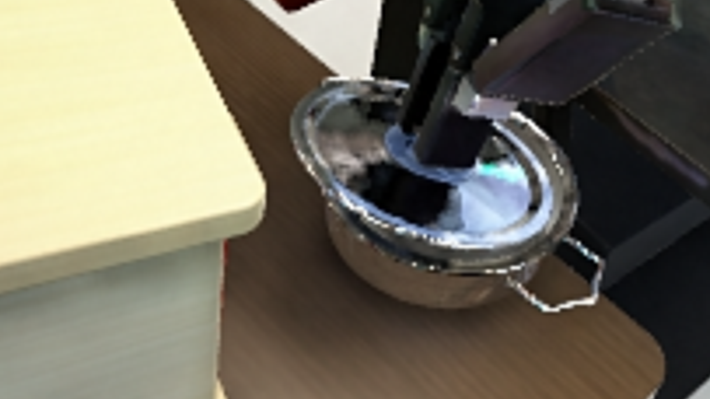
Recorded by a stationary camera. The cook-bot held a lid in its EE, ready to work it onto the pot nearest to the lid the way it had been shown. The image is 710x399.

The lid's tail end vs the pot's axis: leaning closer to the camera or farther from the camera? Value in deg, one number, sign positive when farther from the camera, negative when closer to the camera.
11

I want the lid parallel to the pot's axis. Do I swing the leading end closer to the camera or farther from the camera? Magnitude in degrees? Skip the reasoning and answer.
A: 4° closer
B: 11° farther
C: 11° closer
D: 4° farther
B

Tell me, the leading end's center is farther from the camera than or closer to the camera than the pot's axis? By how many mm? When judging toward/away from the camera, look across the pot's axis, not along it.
14.3 mm closer

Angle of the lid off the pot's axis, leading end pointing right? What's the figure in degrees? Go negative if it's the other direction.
-8

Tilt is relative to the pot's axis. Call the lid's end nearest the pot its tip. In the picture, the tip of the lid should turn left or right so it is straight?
right

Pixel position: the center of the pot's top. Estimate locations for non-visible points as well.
[453, 169]

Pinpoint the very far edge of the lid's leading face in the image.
[440, 99]

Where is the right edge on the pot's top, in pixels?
[579, 200]

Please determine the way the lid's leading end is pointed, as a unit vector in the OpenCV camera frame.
[-0.41, 0.82, 0.41]

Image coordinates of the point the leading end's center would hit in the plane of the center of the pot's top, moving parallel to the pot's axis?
[419, 189]
